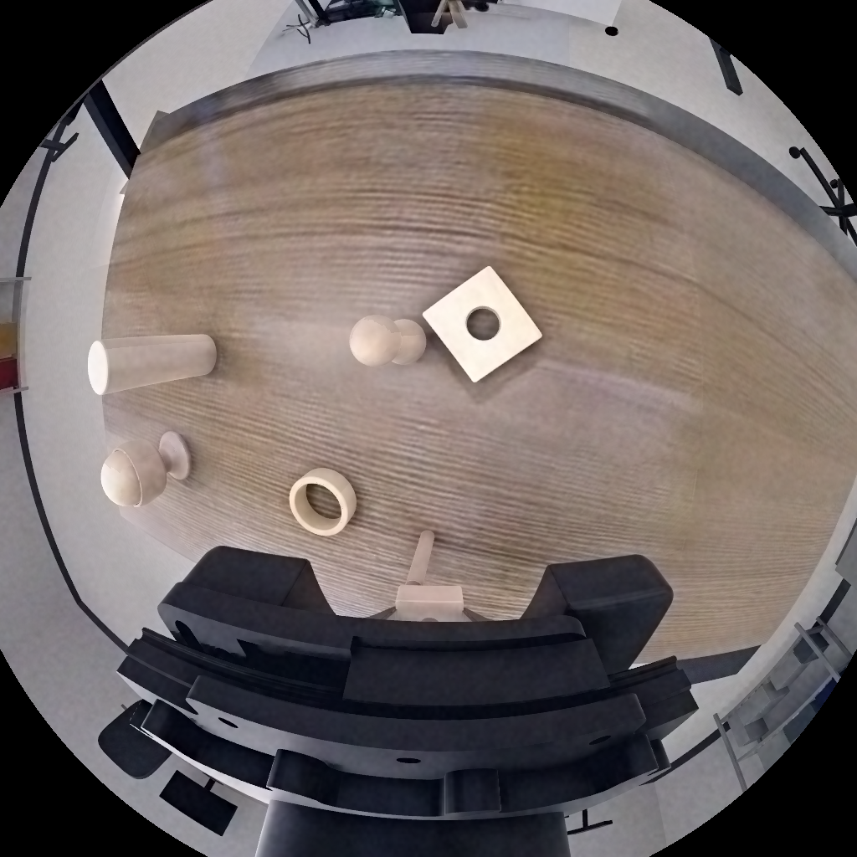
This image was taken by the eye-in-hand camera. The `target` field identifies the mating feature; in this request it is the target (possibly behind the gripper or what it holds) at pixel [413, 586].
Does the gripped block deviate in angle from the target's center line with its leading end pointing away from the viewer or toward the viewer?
Away
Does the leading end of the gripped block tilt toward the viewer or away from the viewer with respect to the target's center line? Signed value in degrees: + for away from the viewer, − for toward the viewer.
14
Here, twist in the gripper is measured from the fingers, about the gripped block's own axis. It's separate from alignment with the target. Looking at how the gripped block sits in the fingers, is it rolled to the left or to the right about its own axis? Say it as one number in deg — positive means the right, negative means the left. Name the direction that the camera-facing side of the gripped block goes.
0
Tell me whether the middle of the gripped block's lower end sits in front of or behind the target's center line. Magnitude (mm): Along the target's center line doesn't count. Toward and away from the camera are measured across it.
6.7 mm behind
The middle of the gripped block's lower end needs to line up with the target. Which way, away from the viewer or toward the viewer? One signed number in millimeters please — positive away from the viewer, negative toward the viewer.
-6.7
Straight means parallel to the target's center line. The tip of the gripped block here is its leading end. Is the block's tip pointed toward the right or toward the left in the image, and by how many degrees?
Toward the left, 4°
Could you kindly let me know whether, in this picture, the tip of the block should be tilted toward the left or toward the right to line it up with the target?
The tip should be tilted toward the right.
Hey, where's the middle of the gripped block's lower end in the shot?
(429, 609)
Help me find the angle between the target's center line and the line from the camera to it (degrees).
43
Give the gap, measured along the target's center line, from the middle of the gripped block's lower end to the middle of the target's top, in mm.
6.9
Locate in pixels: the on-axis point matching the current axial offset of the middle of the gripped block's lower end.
(410, 595)
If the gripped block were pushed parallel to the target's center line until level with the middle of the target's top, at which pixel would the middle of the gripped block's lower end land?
(431, 600)
